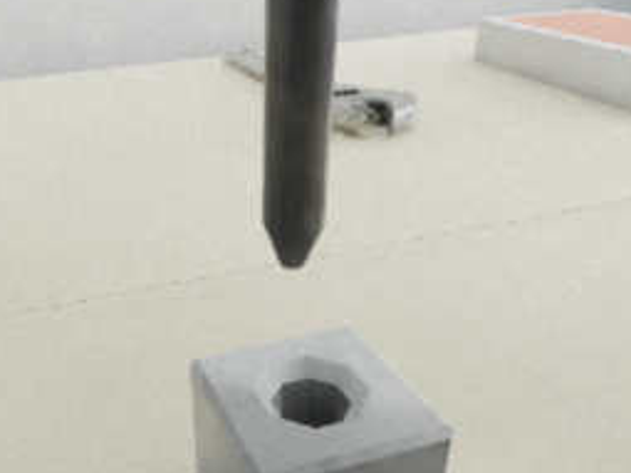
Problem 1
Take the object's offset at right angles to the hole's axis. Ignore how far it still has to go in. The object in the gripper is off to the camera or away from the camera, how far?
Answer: To the camera, 1 mm.

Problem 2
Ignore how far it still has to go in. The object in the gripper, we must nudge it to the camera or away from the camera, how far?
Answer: Away from the camera, 1 mm.

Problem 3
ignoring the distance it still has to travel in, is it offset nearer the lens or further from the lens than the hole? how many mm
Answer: nearer the lens, 1 mm

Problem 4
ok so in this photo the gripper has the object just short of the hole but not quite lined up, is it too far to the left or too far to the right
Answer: too far to the left

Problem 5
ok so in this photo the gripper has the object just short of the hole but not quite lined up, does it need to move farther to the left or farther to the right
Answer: farther to the right

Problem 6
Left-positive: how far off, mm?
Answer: 3 mm
